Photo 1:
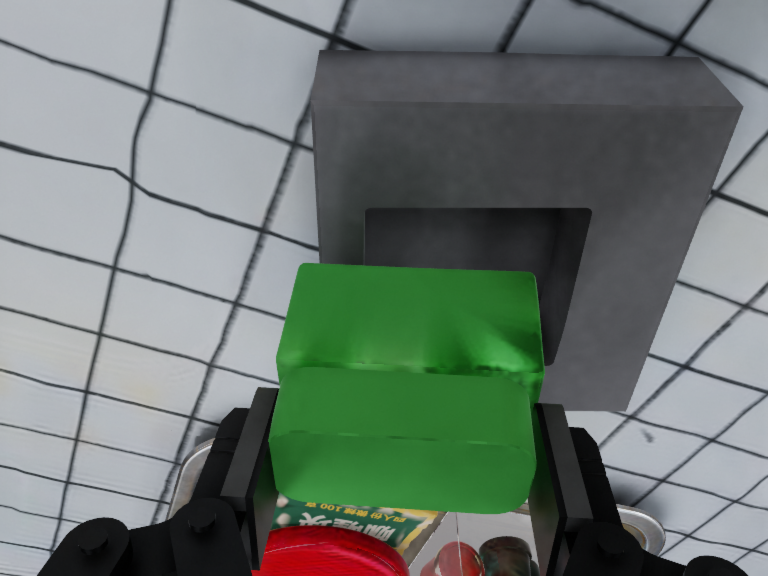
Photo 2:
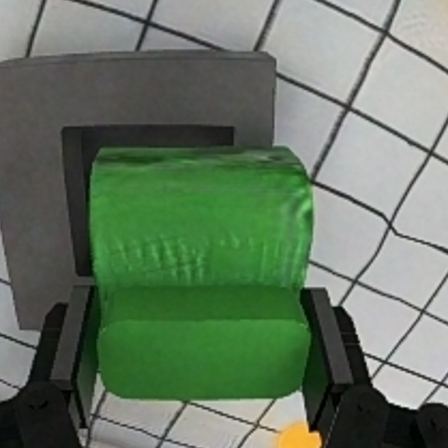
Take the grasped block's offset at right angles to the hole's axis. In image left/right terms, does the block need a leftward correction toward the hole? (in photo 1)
No

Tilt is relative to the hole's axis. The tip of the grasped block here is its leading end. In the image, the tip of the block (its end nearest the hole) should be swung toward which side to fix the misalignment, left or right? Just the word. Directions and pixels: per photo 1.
left
